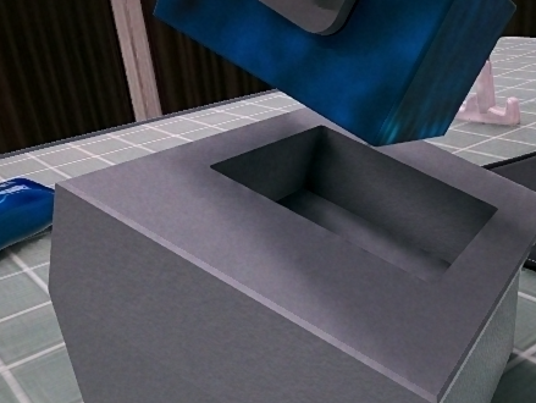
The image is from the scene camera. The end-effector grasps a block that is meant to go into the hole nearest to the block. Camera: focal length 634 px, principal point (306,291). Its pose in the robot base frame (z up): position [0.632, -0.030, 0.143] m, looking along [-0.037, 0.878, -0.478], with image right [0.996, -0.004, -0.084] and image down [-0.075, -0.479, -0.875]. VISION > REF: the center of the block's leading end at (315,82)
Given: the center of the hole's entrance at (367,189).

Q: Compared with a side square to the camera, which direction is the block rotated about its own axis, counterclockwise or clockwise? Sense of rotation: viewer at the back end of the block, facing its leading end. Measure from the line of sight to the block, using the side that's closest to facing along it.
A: clockwise
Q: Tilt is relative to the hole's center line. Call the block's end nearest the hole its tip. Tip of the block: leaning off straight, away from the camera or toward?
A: Toward
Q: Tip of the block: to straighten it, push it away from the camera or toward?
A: Away
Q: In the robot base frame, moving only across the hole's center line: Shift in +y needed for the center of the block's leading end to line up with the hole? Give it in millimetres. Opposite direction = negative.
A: -6.3
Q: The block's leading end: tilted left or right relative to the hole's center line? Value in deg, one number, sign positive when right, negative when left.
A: -8
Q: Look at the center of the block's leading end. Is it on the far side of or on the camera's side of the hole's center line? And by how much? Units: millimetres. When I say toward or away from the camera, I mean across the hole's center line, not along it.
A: far side, 3.3 mm
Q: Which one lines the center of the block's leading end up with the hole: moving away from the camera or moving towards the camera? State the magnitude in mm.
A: towards, 3.3 mm
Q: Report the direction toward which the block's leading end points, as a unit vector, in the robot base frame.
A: [-0.49, 0.00, -0.87]
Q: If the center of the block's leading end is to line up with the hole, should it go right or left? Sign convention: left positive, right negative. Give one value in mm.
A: -22.3
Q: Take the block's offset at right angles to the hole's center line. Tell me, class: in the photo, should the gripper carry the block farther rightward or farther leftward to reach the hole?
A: It should carry it farther rightward.
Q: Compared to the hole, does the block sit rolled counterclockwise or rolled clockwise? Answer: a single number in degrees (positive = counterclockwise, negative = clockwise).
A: 0
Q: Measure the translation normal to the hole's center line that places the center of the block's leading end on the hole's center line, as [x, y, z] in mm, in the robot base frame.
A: [20.1, -6.3, -8.2]
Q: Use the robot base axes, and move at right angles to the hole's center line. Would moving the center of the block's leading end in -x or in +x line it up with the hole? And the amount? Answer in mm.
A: +x, 20.1 mm
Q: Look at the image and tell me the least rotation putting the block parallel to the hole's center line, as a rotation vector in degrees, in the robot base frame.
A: [5, -9, -3]
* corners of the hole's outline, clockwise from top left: (207,166), (322,124), (499,208), (433,285)
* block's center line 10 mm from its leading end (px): (331,45)
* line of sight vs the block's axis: 81°
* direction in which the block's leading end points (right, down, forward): [-0.42, 0.80, 0.43]
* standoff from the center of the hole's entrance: 22.4 mm
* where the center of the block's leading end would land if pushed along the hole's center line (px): (292,159)
